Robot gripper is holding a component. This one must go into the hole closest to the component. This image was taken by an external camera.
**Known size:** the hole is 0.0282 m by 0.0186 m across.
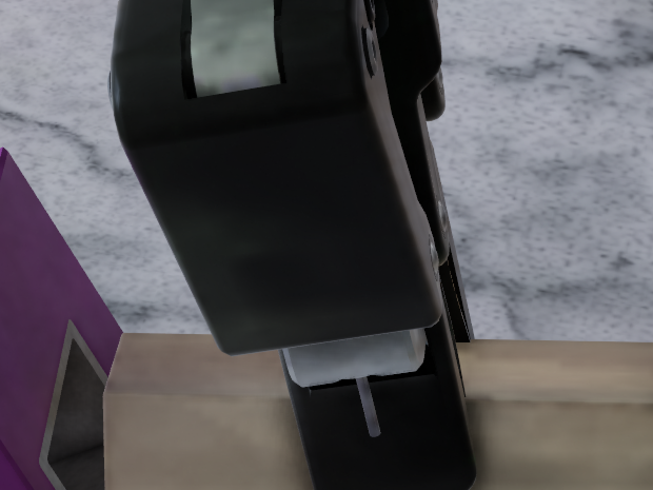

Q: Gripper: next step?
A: Swing the component's tail end 21° toward the top of the picture and 15° nearer to the camera, pivoting on its leading end. Twist it 16° anticlockwise, as seen from its tail end. Move the component 4 mm toward the bottom of the picture. Then slide it straight in.
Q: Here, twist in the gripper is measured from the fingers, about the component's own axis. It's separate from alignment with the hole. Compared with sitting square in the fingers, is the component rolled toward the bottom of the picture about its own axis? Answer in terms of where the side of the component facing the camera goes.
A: no
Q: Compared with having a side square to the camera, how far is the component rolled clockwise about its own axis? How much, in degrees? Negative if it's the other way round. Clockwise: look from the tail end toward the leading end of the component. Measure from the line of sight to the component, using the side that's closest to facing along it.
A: -21
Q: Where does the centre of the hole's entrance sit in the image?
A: (92, 446)
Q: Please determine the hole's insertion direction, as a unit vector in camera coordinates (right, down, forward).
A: [-0.88, 0.36, 0.33]
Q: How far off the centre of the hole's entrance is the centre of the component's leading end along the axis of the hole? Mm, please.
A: 5 mm
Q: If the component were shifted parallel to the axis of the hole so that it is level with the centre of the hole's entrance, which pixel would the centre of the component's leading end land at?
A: (80, 423)
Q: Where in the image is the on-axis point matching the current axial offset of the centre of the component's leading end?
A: (125, 434)
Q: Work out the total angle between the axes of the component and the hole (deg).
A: 26
